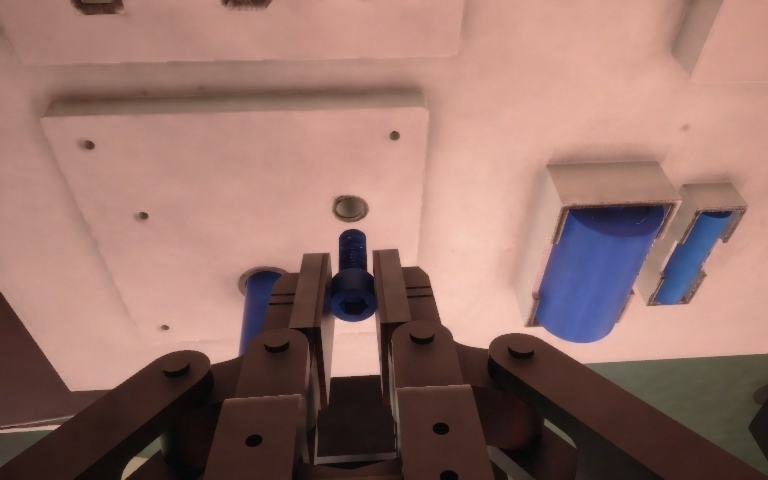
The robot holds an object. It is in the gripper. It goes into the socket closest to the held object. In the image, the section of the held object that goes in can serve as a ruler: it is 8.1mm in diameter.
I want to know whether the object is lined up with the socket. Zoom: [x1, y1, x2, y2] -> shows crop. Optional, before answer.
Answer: [170, 90, 450, 370]
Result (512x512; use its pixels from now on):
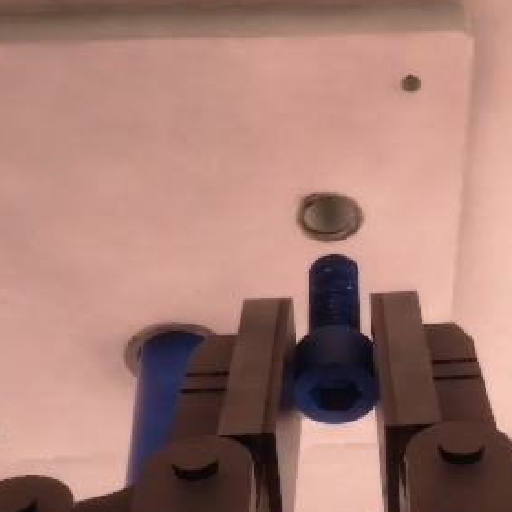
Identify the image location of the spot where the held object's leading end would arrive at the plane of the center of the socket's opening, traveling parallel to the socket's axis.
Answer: (329, 178)
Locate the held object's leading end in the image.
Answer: (333, 271)
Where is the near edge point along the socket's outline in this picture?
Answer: (327, 199)
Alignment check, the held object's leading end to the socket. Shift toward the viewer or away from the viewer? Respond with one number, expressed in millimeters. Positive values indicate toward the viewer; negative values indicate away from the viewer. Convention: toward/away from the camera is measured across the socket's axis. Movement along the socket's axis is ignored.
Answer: -9.5
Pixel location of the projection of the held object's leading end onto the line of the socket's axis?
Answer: (332, 311)
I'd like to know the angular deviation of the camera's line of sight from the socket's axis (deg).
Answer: 42.5
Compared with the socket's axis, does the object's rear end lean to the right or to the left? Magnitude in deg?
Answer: 1.2° left
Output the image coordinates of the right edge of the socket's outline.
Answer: (352, 216)
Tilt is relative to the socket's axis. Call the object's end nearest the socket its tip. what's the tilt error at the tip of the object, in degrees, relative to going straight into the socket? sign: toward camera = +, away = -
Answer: -6.7°
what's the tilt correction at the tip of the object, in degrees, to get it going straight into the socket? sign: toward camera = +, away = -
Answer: +6.7°
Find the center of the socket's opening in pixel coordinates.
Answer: (328, 217)
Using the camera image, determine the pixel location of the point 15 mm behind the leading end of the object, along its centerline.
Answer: (334, 333)
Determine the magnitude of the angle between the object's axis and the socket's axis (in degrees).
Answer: 6.8
